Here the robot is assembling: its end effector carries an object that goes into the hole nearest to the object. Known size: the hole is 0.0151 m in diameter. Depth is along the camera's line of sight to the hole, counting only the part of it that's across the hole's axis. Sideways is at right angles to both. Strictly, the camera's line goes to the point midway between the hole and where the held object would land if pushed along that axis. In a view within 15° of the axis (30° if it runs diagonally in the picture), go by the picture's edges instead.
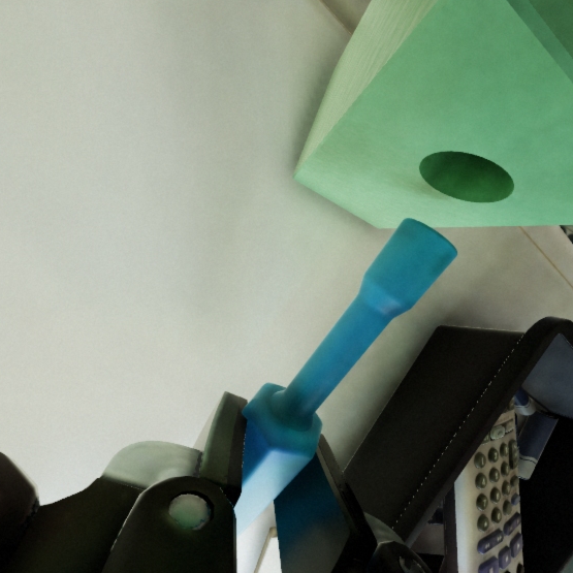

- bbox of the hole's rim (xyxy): [419, 151, 513, 202]
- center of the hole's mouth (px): (462, 179)
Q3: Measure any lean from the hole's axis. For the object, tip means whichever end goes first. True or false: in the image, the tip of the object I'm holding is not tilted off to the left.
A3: True
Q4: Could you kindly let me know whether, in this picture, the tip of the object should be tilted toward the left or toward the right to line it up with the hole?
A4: The tip should be tilted toward the left.
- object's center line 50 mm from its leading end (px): (292, 408)
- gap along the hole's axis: 8.5 mm
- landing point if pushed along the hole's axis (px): (455, 190)
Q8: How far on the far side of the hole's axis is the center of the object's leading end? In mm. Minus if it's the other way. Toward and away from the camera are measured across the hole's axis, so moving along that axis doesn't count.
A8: 4.3
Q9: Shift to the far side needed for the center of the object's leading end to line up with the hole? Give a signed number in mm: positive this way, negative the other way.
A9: -4.3
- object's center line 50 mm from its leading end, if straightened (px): (319, 438)
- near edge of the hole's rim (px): (476, 155)
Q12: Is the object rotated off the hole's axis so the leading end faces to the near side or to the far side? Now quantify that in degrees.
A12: near side, 3°
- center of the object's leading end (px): (431, 235)
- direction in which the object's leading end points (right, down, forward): [0.55, -0.76, -0.33]
